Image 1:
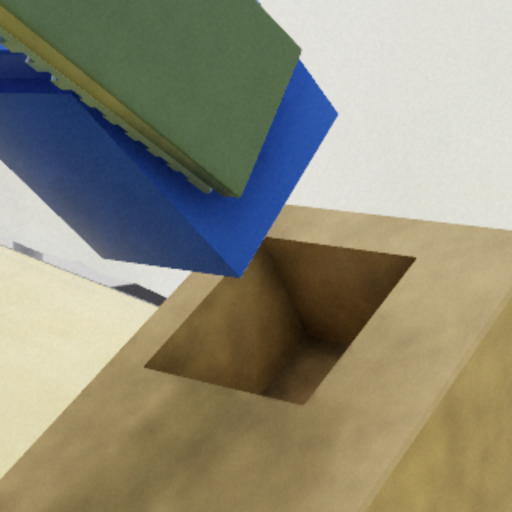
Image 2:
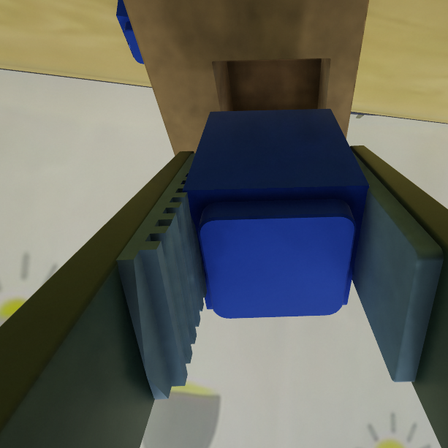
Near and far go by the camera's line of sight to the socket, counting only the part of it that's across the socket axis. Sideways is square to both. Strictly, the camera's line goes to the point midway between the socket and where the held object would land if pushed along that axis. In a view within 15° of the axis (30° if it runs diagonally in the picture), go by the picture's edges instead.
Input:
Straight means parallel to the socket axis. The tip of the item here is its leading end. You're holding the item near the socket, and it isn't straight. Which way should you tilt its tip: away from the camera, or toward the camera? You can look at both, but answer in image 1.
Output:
toward

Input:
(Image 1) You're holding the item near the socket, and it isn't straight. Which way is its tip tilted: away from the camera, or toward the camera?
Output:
away

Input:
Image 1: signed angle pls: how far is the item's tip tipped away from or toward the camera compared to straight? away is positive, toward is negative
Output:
+6°

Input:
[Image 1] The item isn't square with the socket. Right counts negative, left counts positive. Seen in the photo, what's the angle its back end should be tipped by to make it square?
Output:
-12°
